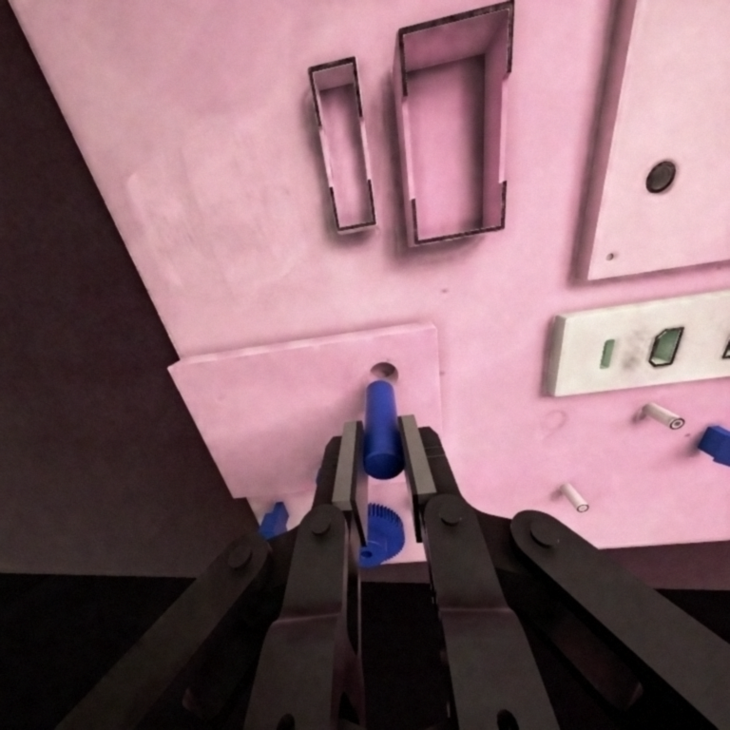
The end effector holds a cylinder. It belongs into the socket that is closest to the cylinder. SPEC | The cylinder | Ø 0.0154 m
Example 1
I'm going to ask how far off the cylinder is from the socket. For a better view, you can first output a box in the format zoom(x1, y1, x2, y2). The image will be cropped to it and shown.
zoom(320, 290, 480, 450)
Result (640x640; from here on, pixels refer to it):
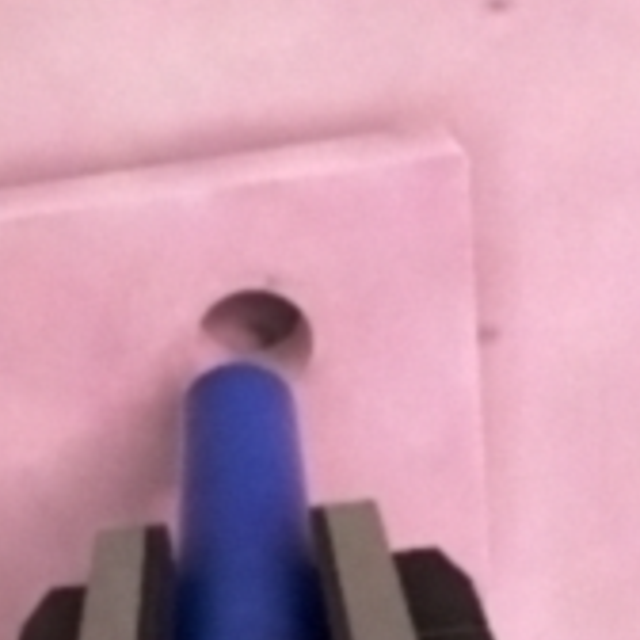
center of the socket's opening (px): [253, 345]
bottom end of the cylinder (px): [238, 409]
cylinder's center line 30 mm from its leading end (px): [246, 565]
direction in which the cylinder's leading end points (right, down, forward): [0.02, -0.47, 0.88]
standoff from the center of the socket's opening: 7.4 mm
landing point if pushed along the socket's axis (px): [237, 383]

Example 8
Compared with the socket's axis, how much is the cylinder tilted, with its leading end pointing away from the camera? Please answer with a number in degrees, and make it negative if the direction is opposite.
-4.5

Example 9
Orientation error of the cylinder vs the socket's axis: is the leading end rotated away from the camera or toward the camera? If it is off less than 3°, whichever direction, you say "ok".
toward

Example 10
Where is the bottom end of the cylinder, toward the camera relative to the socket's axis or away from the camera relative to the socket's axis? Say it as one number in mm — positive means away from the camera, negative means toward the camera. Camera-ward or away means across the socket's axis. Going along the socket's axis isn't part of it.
5.7

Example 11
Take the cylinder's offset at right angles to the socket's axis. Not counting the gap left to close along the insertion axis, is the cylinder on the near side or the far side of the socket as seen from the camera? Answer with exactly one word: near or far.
far
